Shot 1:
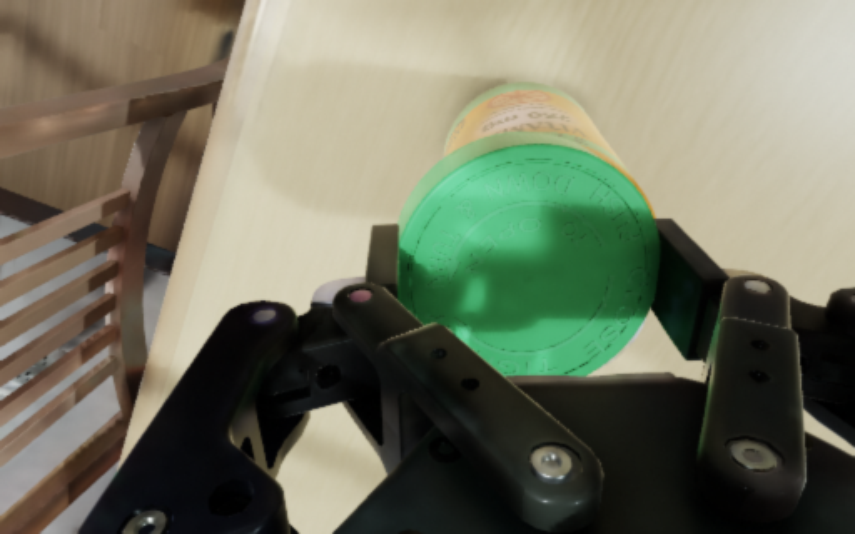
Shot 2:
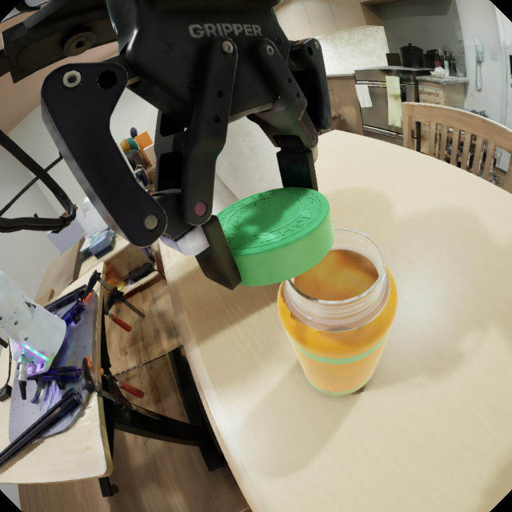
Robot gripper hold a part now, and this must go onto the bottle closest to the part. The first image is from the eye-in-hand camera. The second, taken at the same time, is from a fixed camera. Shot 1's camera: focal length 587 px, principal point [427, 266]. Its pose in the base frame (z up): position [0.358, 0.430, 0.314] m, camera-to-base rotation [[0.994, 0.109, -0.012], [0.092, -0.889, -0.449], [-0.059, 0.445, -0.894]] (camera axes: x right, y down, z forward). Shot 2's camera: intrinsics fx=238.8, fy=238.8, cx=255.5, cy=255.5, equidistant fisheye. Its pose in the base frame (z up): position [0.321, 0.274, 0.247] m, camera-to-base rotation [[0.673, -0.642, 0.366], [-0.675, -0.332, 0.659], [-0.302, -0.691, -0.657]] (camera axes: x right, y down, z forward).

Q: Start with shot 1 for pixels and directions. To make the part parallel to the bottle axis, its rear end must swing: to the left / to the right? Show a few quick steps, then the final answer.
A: Leading end at [515, 255]
10 mm back along its center line: [522, 268]
If it were straight, that would be at [518, 271]
The difference has a component of 4.9 px to the right
At about 3.74 px/mm, that's 4.9 / 3.74 = 1.3 mm
Its rear end leans asin(1.3 / 10) = 7° that way, so its leading end points to the left
So: Left
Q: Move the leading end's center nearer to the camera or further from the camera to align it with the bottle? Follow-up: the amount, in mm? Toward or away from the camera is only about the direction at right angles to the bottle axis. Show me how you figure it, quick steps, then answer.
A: Shot 1: leading end at [515, 255], bottle at [556, 307]
Shot 2: leading end at [271, 241], bottle at [334, 260]
Let g be the gap along the axis, d the offset away from shot 1's camera, and s the offset to the right in shot 1
s ≈ -8.7 mm
In shot 1 it looks -17.2 mm out along the axis: 0.52 g + 0.85 d + 0.03 s = -17.2
In shot 2 it looks 14.2 mm out along the axis: 0.68 g - 0.18 d + 0.71 s = 14.2
Solving: g = 21.2 mm, d = -32.9 mm
So: 32.9 mm further
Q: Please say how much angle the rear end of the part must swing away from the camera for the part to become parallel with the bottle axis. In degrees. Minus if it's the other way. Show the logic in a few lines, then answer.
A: Leading end at [515, 255]
10 mm back along its center line: [522, 268]
If it were straight, that would be at [518, 271]
The difference has a component of 1.7 px nearer to the camera
At about 3.29 px/mm, that's 1.7 / 3.29 = 0.5 mm
Its rear end leans asin(0.5 / 10) = 3° that way, so its leading end points further from the camera
So: 3
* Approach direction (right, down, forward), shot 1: [0.06, -0.44, 0.89]
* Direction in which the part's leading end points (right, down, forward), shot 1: [-0.05, -0.37, 0.93]
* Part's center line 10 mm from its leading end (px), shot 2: [267, 226]
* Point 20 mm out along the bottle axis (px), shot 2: [332, 235]
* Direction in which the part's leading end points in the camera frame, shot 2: [0.29, 0.78, 0.55]
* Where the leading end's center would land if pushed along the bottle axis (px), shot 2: [280, 266]
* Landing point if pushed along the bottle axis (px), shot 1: [510, 227]
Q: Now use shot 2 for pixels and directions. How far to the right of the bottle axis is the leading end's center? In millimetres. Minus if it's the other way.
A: -33.4
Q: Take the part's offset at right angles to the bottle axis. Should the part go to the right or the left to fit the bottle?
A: It should go to the right.
